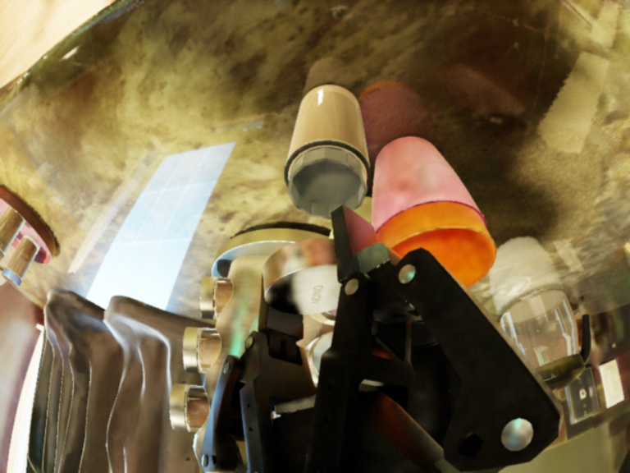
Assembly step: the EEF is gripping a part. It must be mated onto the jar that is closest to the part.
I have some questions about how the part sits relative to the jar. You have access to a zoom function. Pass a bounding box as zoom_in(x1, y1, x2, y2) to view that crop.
zoom_in(180, 140, 410, 370)
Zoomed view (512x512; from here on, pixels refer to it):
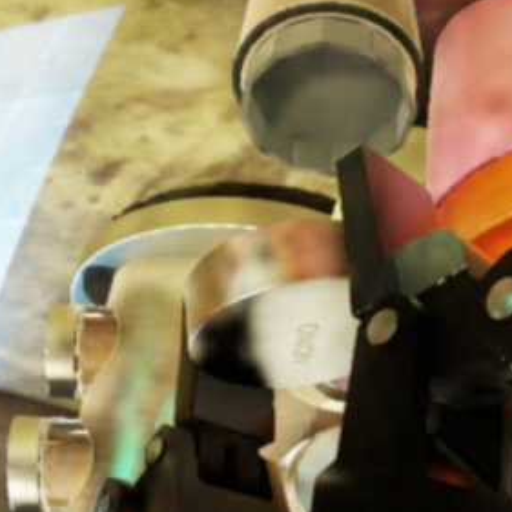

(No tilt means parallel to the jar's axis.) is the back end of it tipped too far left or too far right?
right

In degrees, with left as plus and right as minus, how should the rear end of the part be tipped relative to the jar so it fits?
+12°

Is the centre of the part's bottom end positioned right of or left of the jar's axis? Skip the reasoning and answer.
left

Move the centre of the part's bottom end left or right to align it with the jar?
right

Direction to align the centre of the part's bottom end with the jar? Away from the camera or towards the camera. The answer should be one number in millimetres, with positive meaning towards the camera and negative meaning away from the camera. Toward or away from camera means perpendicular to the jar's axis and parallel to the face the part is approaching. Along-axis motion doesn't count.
17.4

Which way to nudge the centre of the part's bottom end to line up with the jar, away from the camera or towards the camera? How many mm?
towards, 17.4 mm

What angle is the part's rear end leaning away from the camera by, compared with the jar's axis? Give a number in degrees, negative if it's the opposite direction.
1
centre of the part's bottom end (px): (294, 286)
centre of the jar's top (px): (327, 114)
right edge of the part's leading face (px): (399, 273)
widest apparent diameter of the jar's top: 176 px
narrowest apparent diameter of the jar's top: 133 px
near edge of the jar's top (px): (332, 41)
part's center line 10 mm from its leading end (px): (302, 330)
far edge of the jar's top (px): (322, 176)
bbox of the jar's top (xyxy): [240, 42, 416, 176]
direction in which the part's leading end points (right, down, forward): [-0.16, -0.77, 0.62]
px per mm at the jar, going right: 4.7
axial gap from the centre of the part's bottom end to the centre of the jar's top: 32.0 mm
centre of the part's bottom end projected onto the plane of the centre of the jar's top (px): (303, 170)
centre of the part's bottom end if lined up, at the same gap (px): (322, 233)
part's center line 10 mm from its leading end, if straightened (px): (291, 330)
